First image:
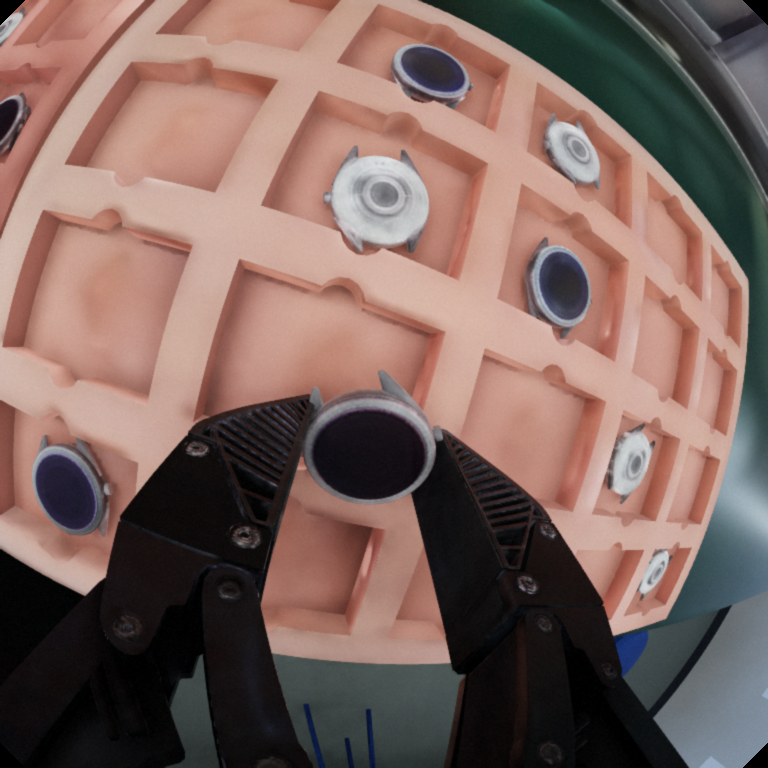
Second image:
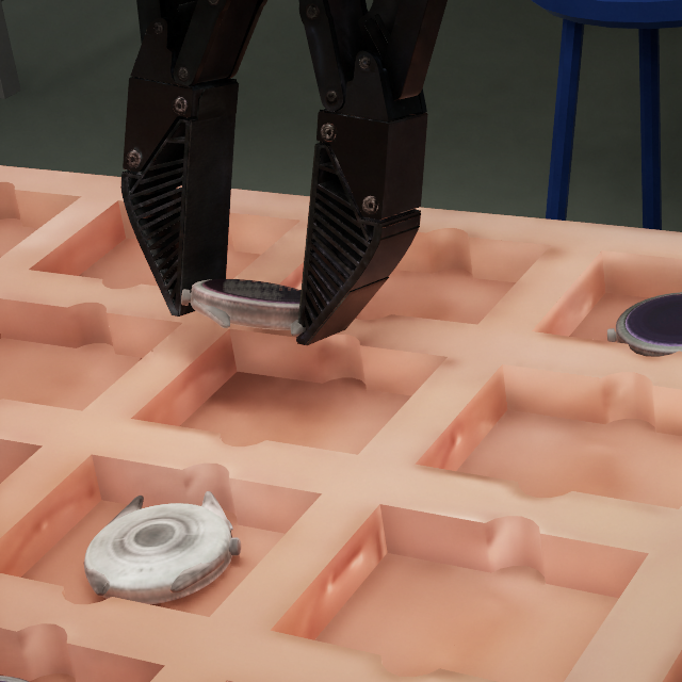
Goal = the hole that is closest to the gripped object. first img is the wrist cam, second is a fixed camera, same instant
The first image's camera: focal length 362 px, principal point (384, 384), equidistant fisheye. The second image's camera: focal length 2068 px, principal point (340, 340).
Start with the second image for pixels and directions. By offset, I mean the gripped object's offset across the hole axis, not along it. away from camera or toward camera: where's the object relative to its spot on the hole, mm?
away from camera, 24.5 mm
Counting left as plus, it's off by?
7.2 mm
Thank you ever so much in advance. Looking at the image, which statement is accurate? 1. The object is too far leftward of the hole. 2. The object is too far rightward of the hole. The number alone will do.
1
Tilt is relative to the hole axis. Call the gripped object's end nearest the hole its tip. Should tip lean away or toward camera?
away
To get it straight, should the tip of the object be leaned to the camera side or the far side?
Lean it 15° to the far side.
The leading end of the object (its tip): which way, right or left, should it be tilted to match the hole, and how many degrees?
Right, 17°
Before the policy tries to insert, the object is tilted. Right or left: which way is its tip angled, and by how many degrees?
Left, 17 degrees
